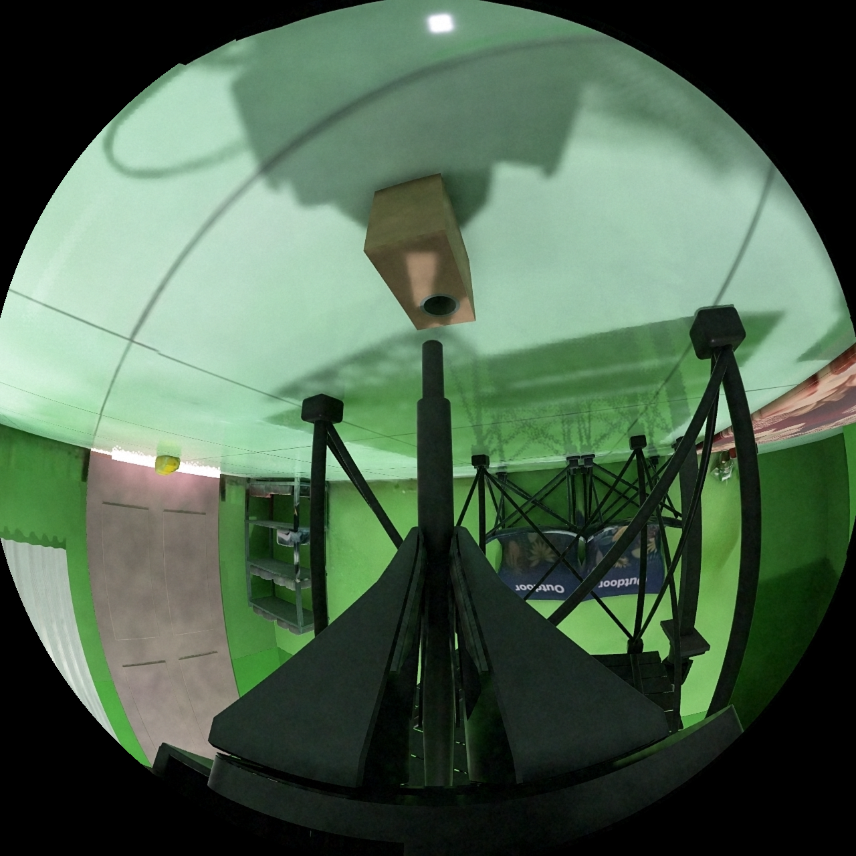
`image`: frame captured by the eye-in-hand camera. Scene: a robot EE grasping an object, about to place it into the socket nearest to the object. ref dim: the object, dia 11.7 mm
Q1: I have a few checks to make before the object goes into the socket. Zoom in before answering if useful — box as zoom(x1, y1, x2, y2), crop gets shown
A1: zoom(310, 270, 540, 500)
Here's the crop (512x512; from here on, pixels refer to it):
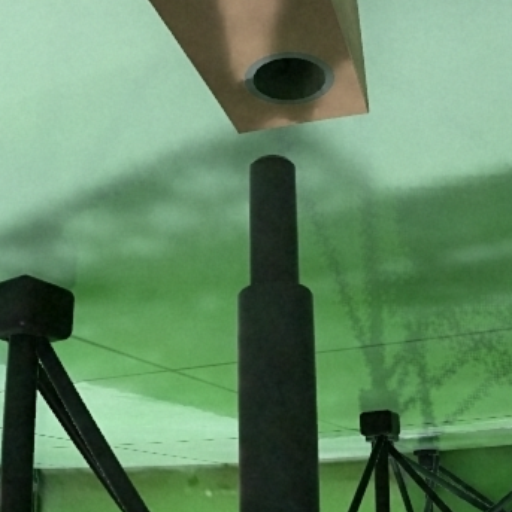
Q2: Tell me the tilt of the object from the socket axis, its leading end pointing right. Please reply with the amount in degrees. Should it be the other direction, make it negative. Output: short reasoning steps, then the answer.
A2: Leading end at [271, 164]
30 mm back along its center line: [276, 338]
If it were straight, that would be at [274, 338]
The difference has a component of 1.4 px right
At about 6.6 px/mm, that's 1.4 / 6.6 = 0.2 mm
Its back end leans asin(0.2 / 30) = 0° that way
=> 0
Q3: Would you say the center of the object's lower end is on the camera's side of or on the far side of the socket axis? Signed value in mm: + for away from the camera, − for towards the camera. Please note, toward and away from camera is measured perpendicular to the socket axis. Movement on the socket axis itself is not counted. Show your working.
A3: Leading end at [271, 164], socket at [289, 79]
Gap along the axis ≈ 15.6 mm
Pushed straight in, it lands at [270, 89]
Its miss has a component of 9.5 px away from the camera
Scale that way ≈ 3.31 px/mm
Offset = 9.5 / 3.31 = 2.9 mm
=> 2.9
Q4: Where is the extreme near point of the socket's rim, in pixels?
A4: [289, 57]
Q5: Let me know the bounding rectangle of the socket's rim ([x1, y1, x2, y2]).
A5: [253, 57, 325, 100]
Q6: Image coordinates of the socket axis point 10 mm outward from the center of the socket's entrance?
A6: [290, 127]
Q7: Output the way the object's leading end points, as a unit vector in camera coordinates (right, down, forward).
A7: [-0.02, -0.97, 0.23]
